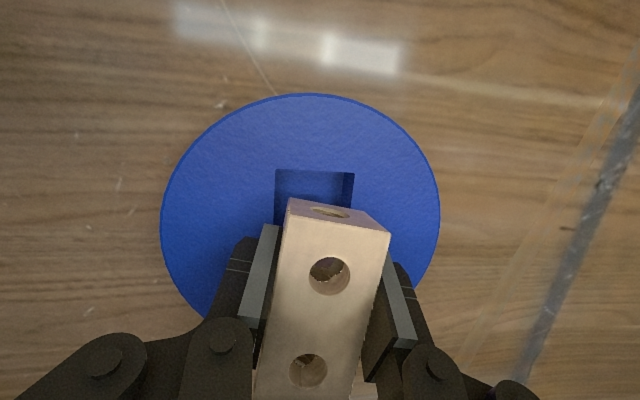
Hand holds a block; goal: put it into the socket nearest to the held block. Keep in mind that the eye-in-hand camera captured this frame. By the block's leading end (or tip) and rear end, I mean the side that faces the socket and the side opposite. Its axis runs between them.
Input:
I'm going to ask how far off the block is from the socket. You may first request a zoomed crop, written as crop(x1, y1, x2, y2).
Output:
crop(190, 130, 460, 400)
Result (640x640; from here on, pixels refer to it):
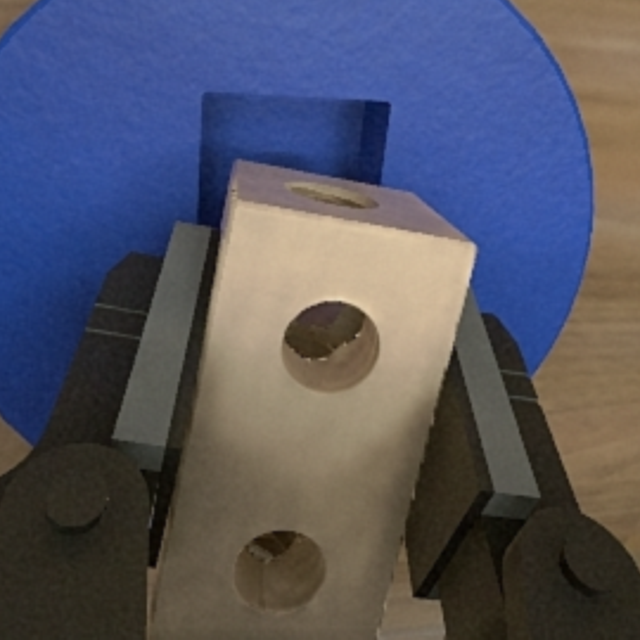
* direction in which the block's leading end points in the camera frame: [-0.10, -0.17, 0.98]
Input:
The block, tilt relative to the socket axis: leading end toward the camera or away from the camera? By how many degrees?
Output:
10° away
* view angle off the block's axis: 26°
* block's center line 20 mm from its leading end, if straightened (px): (304, 440)
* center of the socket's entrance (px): (284, 265)
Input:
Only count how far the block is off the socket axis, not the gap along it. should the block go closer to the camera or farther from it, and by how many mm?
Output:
closer to the camera, 7.2 mm
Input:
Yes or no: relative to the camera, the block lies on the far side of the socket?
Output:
Yes
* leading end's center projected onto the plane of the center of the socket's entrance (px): (277, 301)
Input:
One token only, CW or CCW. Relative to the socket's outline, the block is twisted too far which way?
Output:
CW
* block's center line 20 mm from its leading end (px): (297, 418)
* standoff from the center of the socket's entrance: 0.0163 m
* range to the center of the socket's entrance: 12.4 cm
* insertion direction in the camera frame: [-0.15, -0.34, 0.93]
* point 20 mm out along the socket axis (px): (298, 325)
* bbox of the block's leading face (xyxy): [165, 157, 414, 527]
